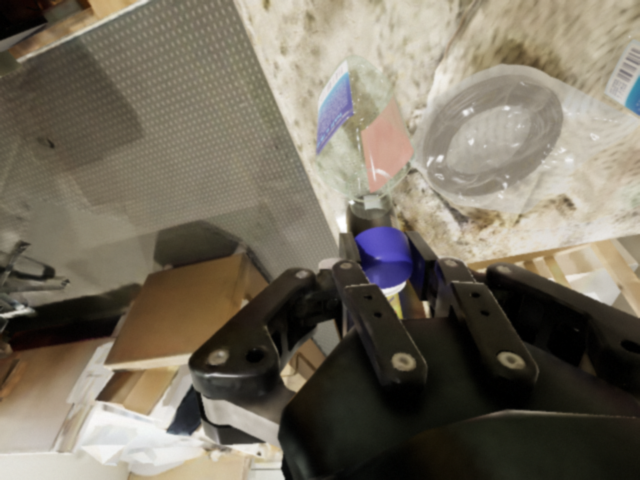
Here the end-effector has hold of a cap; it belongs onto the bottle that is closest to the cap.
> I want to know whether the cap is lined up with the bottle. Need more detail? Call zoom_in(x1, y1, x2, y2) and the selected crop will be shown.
zoom_in(300, 160, 450, 310)
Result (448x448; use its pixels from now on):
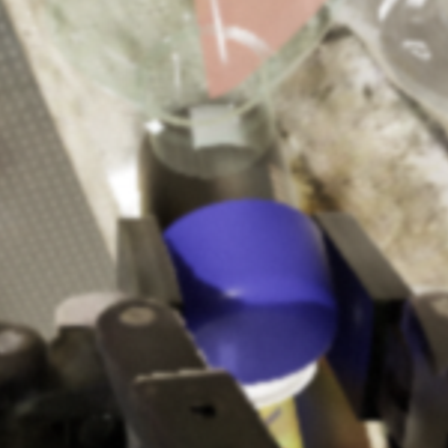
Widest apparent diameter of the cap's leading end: 175 px
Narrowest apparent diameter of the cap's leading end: 105 px

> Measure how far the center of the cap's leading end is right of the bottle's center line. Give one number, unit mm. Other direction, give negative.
0.6
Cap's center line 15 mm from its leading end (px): [247, 323]

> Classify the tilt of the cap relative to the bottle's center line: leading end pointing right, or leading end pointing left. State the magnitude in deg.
Left, 1°

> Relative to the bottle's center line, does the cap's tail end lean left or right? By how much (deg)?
Right, 1°
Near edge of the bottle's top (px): [205, 83]
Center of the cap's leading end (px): [235, 255]
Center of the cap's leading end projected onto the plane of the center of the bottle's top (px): [217, 139]

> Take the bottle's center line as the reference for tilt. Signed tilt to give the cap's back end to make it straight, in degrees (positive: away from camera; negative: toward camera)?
-3°

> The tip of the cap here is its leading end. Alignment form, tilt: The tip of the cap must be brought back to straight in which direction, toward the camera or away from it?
The tip must be brought back 3° away from the camera.
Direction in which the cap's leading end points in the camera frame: [-0.02, -0.76, 0.64]
